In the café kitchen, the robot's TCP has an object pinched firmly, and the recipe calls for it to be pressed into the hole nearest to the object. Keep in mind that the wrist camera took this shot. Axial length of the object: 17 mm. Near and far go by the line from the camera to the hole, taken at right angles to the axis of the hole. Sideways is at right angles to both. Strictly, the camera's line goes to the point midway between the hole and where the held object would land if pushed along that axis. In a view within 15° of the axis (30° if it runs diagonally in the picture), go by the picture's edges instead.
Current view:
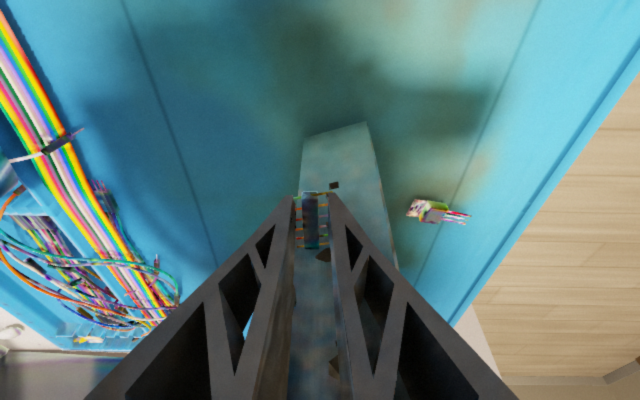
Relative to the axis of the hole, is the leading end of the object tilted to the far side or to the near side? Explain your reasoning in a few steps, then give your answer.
Leading end at (314, 247)
10 mm back along its center line: (313, 217)
If it were straight, that would be at (299, 219)
The difference has a component of 3.5 px to the near side
At about 3.16 px/mm, that's 3.5 / 3.16 = 1.1 mm
Its back end leans asin(1.1 / 10) = 6° that way, so its leading end points to the far side
=> far side
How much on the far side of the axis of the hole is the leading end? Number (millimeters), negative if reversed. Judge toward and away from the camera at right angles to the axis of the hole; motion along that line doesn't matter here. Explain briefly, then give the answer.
Leading end at (314, 247), hole at (335, 253)
Gap along the axis ≈ 3.0 mm
Pushed straight in, it lands at (318, 254)
Its miss has a component of 6.3 px to the far side
Scale that way ≈ 3.25 px/mm
Offset = 6.3 / 3.25 = 1.9 mm
=> 1.9
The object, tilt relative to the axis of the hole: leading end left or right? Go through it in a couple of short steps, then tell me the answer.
Leading end at (314, 247)
10 mm back along its center line: (313, 217)
If it were straight, that would be at (299, 219)
The difference has a component of 13.6 px right
At about 4.72 px/mm, that's 13.6 / 4.72 = 2.9 mm
Its back end leans asin(2.9 / 10) = 17° that way, so its leading end points left
=> left
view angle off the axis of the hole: 40°
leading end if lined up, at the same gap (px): (331, 245)
